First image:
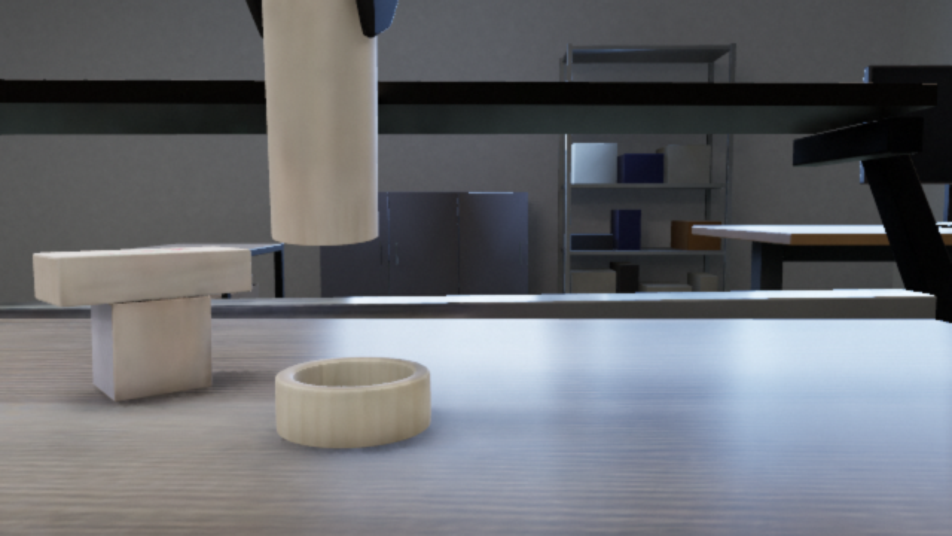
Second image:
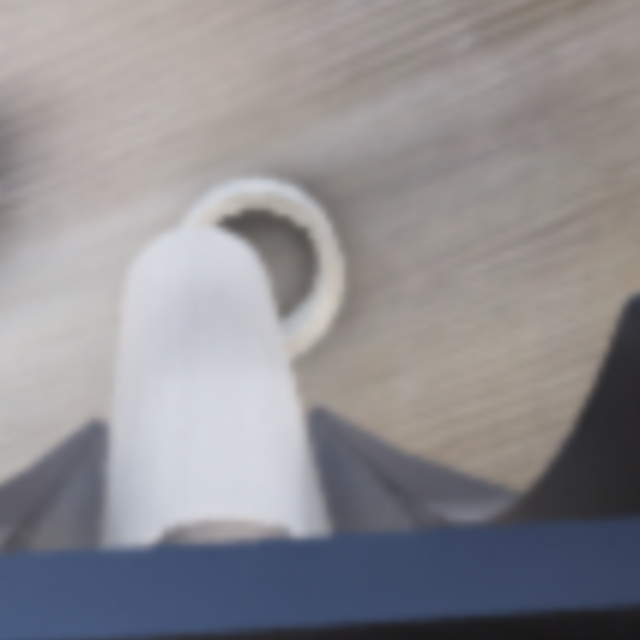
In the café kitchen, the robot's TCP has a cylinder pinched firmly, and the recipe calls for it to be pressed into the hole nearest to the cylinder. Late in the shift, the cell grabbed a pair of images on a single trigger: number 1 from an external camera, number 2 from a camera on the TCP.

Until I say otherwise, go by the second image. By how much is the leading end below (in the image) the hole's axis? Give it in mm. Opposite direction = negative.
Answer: -6.2
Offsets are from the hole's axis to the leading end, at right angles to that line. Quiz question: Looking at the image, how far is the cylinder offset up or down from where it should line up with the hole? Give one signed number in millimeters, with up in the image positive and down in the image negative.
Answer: +6.2 mm
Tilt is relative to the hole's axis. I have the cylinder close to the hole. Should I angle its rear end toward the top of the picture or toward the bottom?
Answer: Top
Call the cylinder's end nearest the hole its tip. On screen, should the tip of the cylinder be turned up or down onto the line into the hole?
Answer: down
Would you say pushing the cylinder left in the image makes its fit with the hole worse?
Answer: Yes
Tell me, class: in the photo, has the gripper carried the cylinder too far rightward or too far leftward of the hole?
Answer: It has carried it too far leftward.
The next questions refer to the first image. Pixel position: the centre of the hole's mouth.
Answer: [354, 371]
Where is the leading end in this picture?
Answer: [325, 235]
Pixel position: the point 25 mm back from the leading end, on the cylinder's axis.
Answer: [323, 147]
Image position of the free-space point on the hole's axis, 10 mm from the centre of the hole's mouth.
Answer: [353, 335]
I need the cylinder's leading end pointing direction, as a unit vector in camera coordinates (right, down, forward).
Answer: [-0.02, 0.97, 0.22]
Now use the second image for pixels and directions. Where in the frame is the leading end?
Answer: [197, 296]
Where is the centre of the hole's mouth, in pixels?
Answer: [256, 276]
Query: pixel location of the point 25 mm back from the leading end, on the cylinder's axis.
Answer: [201, 356]
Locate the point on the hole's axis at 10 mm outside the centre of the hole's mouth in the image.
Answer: [257, 288]
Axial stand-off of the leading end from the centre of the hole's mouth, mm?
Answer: 37.2 mm
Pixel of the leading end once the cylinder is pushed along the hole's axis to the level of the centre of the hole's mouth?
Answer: [204, 250]
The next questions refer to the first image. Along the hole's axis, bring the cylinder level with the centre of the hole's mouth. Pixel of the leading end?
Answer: [328, 363]
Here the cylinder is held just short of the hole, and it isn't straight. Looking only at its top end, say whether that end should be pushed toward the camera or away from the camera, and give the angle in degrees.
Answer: Away from the camera, 8°
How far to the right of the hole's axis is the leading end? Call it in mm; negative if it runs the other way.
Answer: -7.3
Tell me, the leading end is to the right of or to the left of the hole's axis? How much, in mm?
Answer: 7.3 mm left
